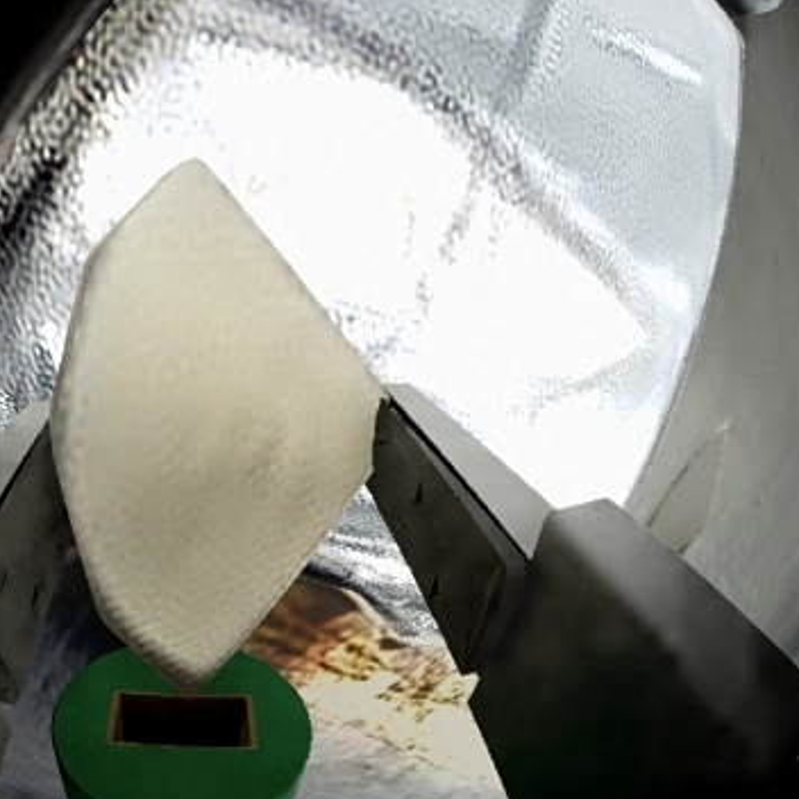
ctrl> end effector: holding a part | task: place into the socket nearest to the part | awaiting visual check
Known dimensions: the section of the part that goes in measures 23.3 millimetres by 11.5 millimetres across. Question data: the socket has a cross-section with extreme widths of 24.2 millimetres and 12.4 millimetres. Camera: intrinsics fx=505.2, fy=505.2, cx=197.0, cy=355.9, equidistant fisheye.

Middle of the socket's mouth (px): (182, 720)
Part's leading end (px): (181, 674)
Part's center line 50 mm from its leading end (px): (190, 386)
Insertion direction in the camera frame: [-0.04, 0.98, 0.19]
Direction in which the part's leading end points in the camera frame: [-0.04, 0.98, 0.18]
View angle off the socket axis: 38°
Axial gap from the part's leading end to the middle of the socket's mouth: 13.4 mm
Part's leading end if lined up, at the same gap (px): (184, 674)
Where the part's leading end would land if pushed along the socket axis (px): (179, 721)
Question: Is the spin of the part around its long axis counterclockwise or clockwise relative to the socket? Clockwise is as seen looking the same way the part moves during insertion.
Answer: Counterclockwise
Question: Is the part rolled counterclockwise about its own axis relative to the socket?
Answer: Yes
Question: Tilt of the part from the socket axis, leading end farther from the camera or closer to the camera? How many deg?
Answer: 0°
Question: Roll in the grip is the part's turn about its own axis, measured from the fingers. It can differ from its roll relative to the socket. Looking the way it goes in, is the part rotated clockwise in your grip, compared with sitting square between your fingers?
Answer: No
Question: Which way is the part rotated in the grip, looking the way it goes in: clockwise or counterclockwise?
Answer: counterclockwise
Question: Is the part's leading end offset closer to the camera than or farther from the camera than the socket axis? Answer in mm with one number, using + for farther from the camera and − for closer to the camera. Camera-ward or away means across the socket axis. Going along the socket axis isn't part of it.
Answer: -0.2
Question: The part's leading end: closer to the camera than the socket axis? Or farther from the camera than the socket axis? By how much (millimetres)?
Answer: Closer, 0.2 mm
